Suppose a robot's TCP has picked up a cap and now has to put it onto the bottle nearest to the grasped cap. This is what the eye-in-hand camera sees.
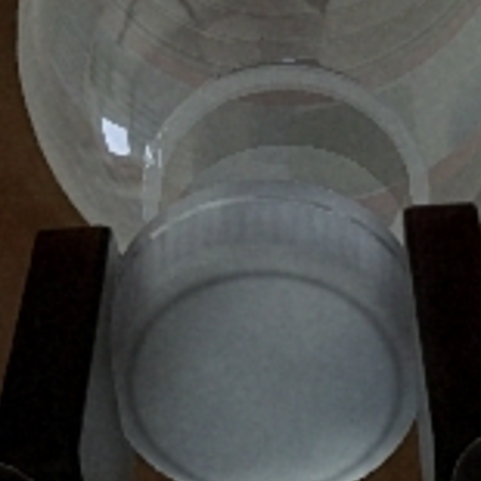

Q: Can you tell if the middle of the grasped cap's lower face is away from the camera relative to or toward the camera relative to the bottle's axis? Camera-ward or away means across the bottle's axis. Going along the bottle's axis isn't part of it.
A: Toward

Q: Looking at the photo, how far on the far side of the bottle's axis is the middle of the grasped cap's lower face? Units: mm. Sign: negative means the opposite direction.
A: -2.0

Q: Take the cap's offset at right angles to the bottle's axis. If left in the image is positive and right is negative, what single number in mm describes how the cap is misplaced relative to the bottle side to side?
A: +1.8 mm
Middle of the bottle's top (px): [285, 254]
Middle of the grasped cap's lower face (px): [266, 313]
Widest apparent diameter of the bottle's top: 252 px
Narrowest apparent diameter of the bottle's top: 213 px
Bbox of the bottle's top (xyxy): [160, 143, 411, 358]
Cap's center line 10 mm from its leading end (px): [265, 376]
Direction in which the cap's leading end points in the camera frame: [-0.02, -0.56, 0.83]
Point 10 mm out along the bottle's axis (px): [285, 310]
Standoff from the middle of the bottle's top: 13.6 mm
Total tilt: 0°
